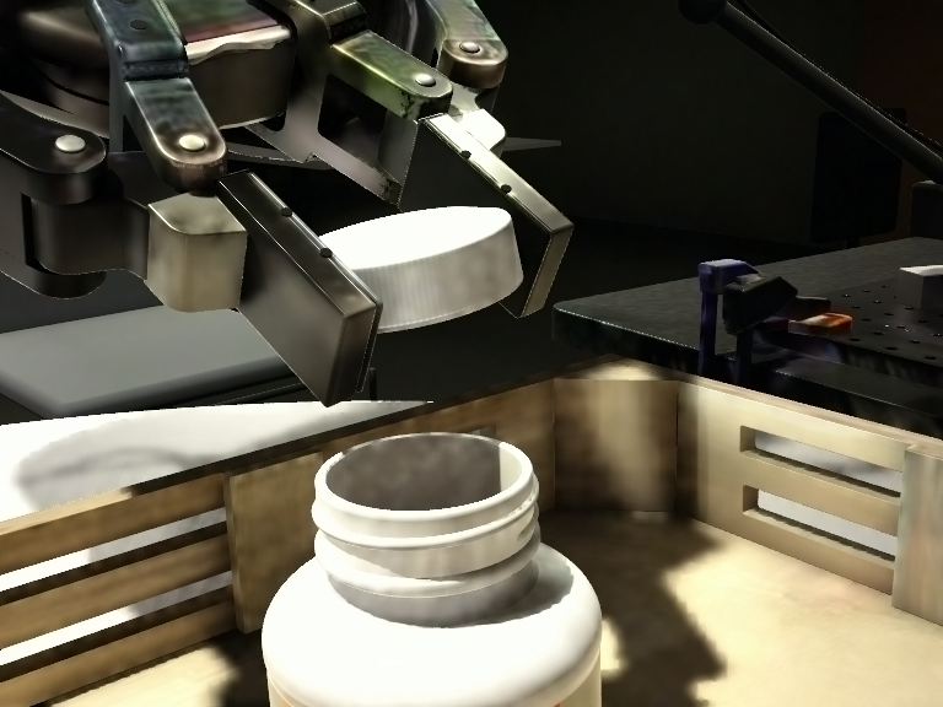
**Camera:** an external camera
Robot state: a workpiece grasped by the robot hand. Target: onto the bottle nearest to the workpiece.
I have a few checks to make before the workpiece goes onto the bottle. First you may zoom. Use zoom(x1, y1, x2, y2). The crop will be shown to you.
zoom(210, 140, 630, 560)
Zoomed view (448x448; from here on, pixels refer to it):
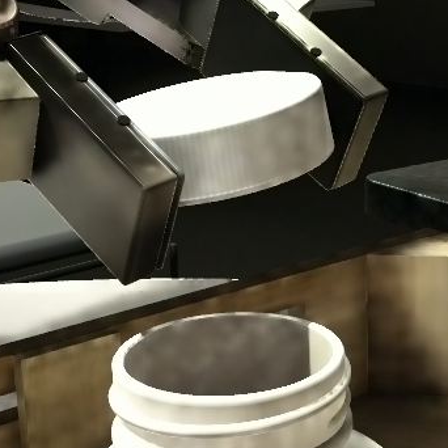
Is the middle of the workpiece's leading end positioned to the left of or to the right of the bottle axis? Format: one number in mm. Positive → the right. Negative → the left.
-0.6
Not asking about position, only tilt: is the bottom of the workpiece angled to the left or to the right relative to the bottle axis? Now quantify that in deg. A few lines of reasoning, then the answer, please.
Bottom at (215, 167)
10 mm back along its center line: (203, 109)
If it were straight, that would be at (212, 107)
The difference has a component of 9.1 px to the left
At about 6.1 px/mm, that's 9.1 / 6.1 = 1.5 mm
Its rear end leans asin(1.5 / 10) = 9° that way, so its bottom points to the right
Final answer: 9° right
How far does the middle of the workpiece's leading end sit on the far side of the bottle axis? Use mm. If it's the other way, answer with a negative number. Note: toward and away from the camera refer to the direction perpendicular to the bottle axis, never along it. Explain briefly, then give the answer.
Bottom at (215, 167), bottle at (228, 351)
Gap along the axis ≈ 22.2 mm
Pushed straight on, it lands at (221, 293)
Its miss has a component of 57.6 px further from the camera
Scale that way ≈ 2.15 px/mm
Offset = 57.6 / 2.15 = 26.8 mm
Final answer: 26.8
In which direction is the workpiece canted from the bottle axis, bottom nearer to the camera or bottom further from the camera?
Further
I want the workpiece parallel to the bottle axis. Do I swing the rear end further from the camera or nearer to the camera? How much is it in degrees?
2° further
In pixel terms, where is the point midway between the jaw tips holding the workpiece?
(270, 191)
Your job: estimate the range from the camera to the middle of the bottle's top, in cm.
17.5 cm
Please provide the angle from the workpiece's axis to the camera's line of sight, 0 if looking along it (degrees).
75
